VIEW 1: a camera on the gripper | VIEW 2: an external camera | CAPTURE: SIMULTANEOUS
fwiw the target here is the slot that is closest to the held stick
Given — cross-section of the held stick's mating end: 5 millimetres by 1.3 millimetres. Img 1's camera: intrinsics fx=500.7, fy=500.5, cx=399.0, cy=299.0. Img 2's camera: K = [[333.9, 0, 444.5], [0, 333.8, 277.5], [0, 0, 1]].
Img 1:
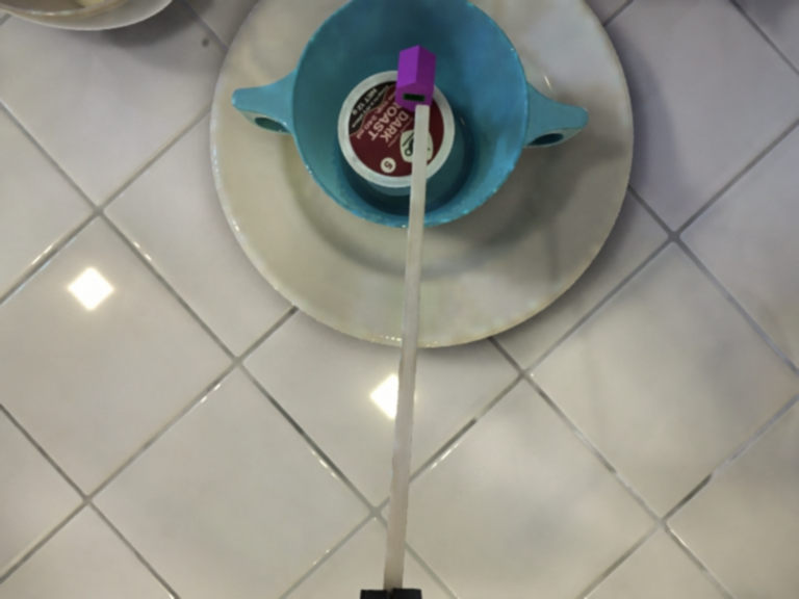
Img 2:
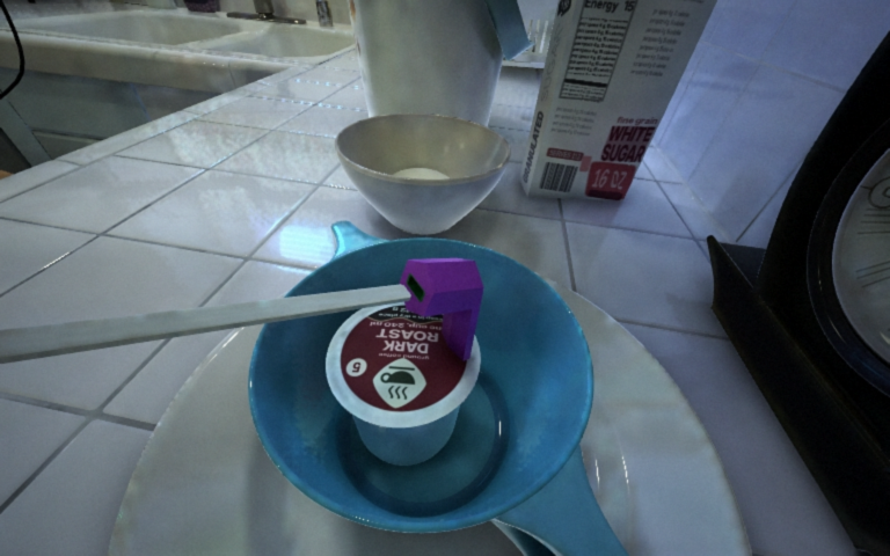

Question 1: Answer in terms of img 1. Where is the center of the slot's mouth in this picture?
[413, 97]
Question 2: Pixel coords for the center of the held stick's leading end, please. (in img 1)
[422, 106]
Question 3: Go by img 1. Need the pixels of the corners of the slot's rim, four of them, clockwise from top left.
[405, 93], [423, 95], [422, 101], [404, 99]
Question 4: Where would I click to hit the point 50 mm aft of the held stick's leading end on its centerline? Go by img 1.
[414, 234]
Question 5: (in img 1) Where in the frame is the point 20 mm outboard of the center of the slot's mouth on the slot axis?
[409, 144]
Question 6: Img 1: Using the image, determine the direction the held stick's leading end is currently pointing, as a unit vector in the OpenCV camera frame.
[0.07, -0.95, 0.32]
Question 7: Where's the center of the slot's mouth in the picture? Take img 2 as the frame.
[415, 287]
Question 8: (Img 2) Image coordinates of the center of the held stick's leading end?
[406, 292]
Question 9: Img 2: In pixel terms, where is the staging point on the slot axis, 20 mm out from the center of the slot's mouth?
[336, 295]
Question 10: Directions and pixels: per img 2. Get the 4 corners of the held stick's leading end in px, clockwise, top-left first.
[402, 283], [412, 297], [411, 301], [401, 287]
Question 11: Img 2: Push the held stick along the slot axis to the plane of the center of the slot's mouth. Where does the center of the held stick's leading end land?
[424, 290]
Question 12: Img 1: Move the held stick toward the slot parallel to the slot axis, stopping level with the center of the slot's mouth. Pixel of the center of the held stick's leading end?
[423, 94]
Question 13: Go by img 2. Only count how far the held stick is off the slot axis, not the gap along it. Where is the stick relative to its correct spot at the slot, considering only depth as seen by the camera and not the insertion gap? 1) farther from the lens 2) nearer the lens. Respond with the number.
2
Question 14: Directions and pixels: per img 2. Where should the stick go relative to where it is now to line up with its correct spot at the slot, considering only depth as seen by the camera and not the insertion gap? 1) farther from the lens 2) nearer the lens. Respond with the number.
1
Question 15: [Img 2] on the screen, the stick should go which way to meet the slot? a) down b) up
b
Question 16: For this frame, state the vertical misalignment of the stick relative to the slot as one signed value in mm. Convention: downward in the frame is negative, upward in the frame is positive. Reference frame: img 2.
-0.9 mm
